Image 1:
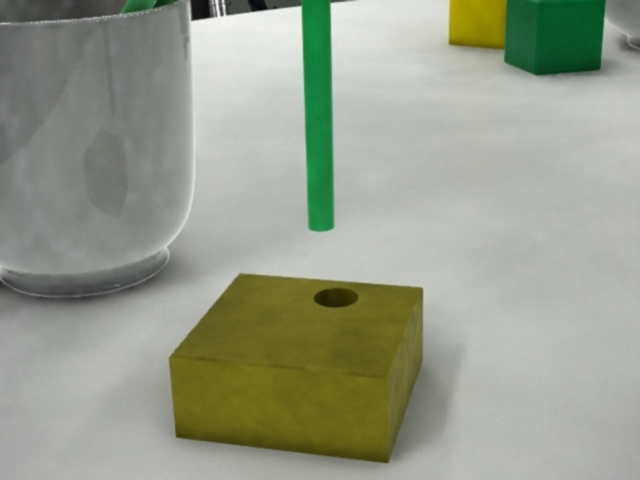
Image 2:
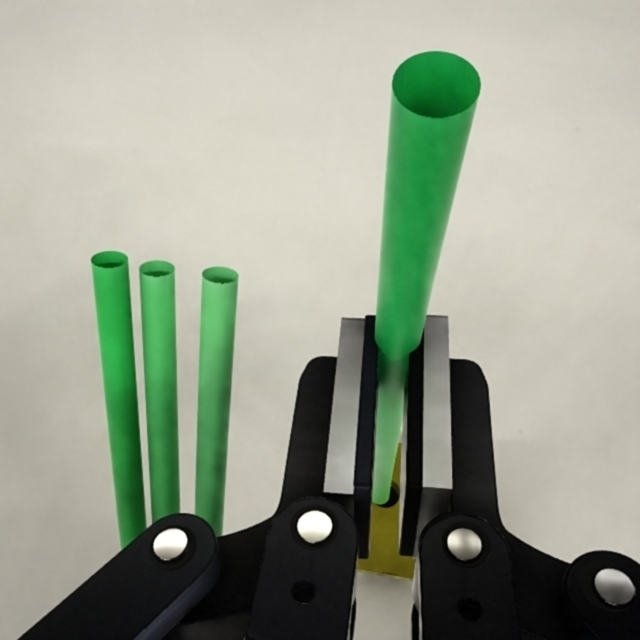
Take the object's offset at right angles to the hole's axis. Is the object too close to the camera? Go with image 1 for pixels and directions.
No.
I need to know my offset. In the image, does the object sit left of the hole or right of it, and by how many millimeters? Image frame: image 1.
Left of it, 3.6 mm
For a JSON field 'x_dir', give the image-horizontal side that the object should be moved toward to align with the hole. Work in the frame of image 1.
right
